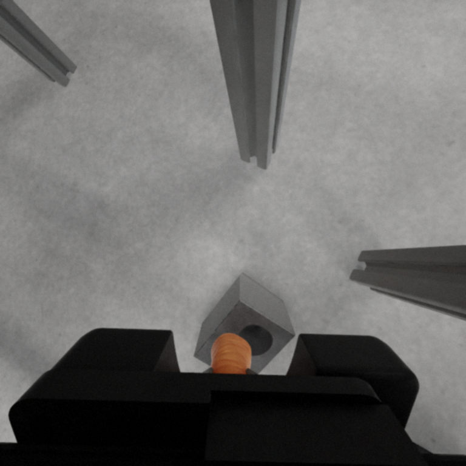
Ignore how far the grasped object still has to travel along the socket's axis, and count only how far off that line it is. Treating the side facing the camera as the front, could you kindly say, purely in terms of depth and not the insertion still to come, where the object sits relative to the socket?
In front of it
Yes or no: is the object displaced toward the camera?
Yes
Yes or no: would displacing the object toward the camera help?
No
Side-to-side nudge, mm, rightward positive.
19.5 mm
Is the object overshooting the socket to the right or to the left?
left
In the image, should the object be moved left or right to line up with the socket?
Right
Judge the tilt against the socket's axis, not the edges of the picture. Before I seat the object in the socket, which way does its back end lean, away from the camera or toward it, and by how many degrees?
Toward the camera, by 5 degrees.
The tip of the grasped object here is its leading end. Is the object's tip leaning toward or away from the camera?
It's leaning away from the camera.
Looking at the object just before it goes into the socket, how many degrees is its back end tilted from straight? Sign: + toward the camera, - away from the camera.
+5°
